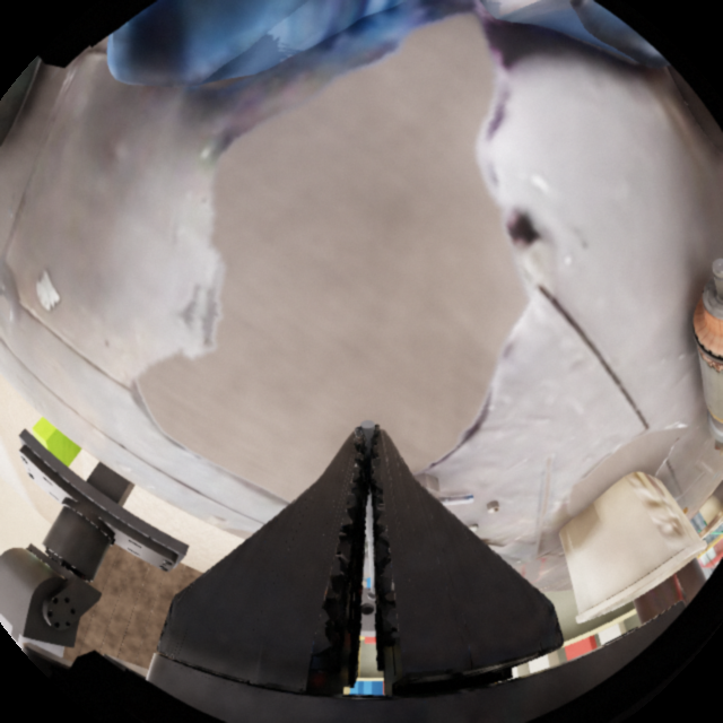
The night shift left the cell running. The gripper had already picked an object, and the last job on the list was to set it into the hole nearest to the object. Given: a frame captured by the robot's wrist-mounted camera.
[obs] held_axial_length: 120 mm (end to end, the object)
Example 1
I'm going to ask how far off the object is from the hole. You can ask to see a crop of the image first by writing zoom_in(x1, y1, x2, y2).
zoom_in(310, 540, 430, 660)
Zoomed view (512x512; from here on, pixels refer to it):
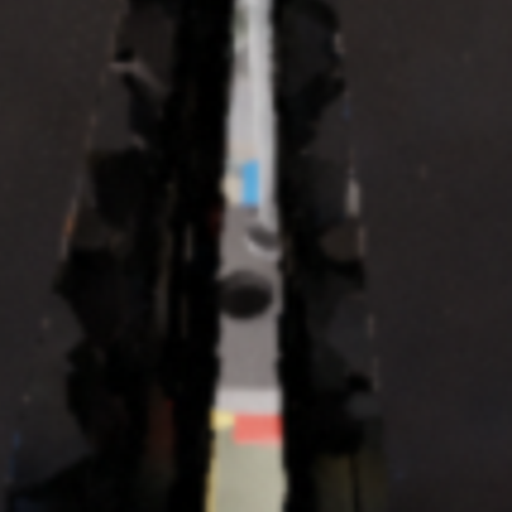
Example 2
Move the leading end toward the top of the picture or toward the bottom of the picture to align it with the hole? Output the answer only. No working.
Down
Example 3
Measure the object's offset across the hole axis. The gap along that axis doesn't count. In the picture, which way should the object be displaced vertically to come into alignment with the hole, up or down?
Down
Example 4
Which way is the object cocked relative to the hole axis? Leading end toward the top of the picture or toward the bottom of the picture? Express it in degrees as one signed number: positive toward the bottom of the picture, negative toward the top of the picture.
7
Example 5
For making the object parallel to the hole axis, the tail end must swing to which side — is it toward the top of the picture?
No
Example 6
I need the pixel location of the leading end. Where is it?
(276, 237)
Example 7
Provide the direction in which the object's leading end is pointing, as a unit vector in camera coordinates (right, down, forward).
[0.06, 0.91, 0.40]
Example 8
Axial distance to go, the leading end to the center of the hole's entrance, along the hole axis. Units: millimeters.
Can't tell exactly when looking along the axis: roughly 11 to 33 mm. A look from the side would help.
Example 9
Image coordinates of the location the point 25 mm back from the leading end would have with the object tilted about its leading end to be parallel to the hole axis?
(270, 182)
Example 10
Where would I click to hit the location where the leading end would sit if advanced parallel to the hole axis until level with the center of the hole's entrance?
(281, 277)
